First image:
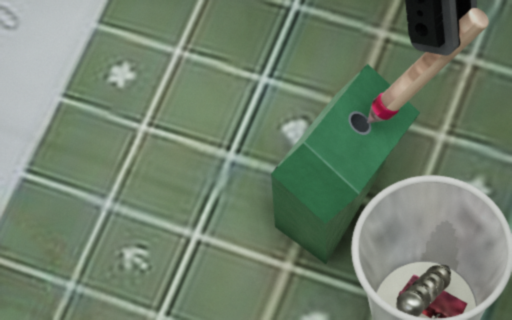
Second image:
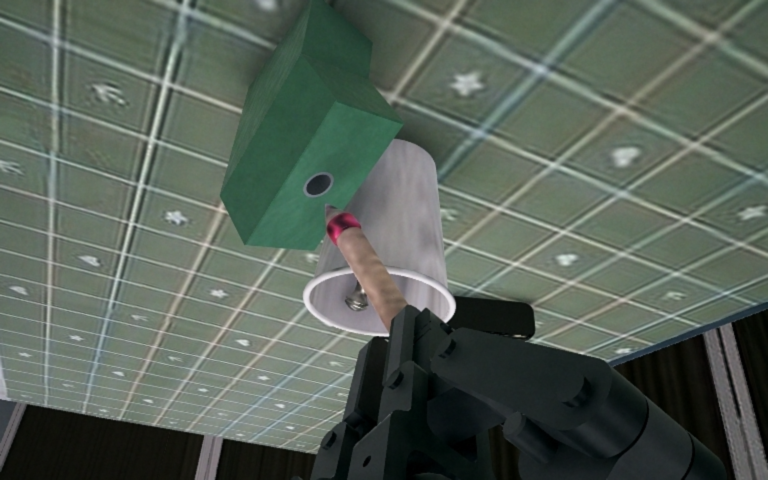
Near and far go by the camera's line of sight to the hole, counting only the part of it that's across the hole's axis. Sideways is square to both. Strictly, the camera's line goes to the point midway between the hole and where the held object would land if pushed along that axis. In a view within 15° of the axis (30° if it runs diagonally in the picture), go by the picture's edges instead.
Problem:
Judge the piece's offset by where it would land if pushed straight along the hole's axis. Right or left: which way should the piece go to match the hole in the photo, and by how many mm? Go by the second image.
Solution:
Right, 2 mm
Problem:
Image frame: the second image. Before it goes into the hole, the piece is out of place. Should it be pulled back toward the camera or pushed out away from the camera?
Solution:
Pulled back
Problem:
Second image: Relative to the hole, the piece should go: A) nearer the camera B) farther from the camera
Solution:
A
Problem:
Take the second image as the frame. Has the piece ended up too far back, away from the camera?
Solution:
Yes
